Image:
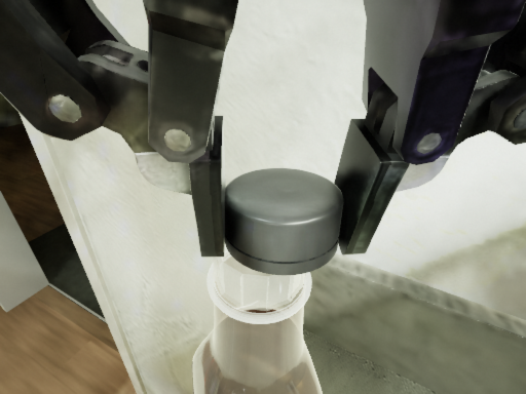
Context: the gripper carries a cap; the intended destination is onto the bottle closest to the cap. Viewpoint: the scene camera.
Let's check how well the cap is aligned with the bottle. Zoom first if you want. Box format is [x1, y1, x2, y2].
[180, 110, 440, 370]
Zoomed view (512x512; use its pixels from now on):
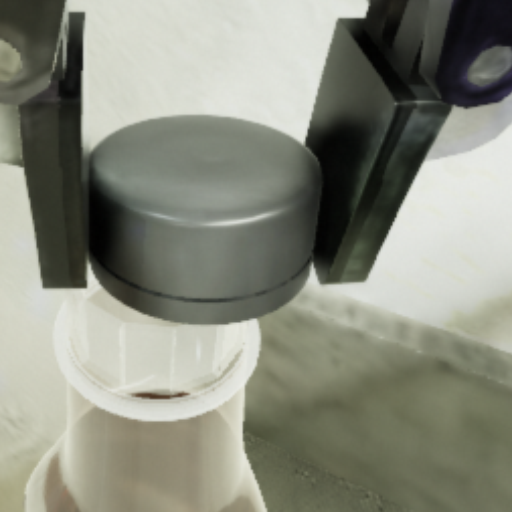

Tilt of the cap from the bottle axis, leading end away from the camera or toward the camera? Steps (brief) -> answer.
If it were straight, the cap would be seen about 51° from end-on
It's seen about 56° from end-on
Its upper end leans 56 - 51 = 5° away from the camera, so its leading end points toward the camera
Answer: Toward

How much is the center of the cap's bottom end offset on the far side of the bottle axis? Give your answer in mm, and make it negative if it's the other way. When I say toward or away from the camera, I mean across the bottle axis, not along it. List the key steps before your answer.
Leading end at [199, 249], bottle at [159, 261]
Gap along the axis ≈ 3.3 mm
Pushed straight on, it lands at [197, 264]
Its miss has a component of 0.6 px toward the camera
Scale that way ≈ 3.72 px/mm
Offset = 0.6 / 3.72 = 0.2 mm
Answer: -0.2
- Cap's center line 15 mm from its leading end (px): [204, 172]
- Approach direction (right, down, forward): [-0.03, 0.85, 0.52]
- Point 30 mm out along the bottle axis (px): [164, 107]
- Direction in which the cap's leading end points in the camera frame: [-0.03, 0.90, 0.44]
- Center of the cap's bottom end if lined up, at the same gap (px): [159, 246]
